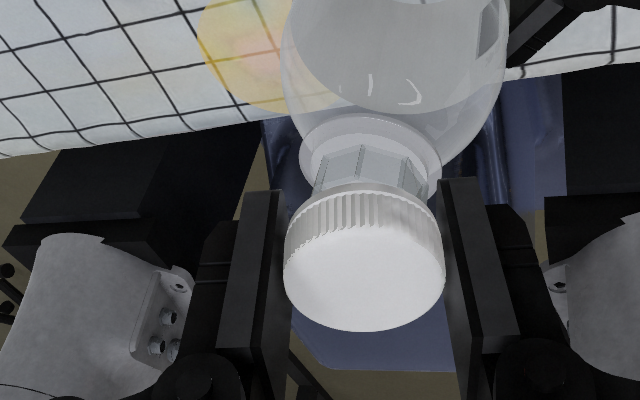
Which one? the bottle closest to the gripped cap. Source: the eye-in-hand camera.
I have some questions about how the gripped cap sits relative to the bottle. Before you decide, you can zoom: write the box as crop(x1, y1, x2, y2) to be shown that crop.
crop(270, 100, 510, 340)
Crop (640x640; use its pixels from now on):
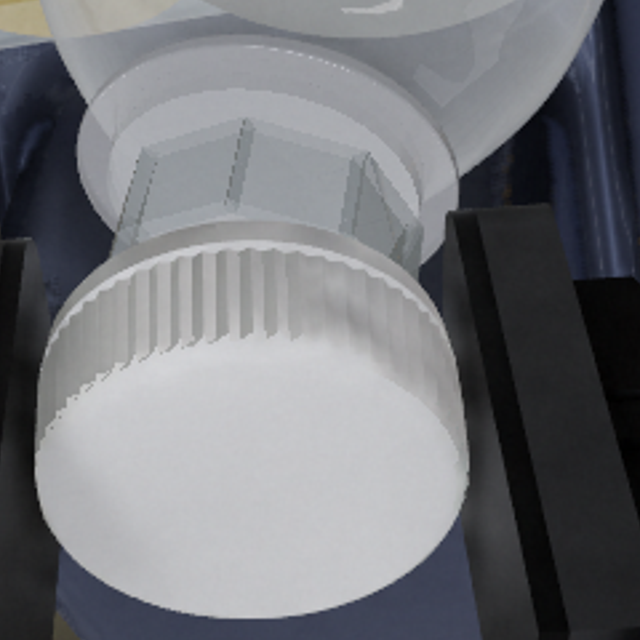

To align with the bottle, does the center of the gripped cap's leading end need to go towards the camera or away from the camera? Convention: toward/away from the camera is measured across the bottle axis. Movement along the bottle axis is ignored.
away

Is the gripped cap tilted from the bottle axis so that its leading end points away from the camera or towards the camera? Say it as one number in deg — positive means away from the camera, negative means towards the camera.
9.7

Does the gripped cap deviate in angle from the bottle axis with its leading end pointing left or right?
left

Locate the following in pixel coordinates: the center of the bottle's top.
(252, 304)

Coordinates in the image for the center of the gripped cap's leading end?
(246, 368)

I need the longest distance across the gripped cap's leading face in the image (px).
406 px

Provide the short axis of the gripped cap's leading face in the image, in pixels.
280 px

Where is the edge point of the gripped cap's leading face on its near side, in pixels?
(269, 216)

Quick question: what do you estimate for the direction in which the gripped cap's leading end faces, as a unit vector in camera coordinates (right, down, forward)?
[0.02, -0.68, 0.73]

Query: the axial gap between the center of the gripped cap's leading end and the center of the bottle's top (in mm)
7.8 mm

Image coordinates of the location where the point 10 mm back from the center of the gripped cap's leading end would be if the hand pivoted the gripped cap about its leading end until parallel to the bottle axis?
(223, 486)

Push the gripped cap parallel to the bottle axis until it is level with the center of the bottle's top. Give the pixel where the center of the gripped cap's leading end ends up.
(262, 284)
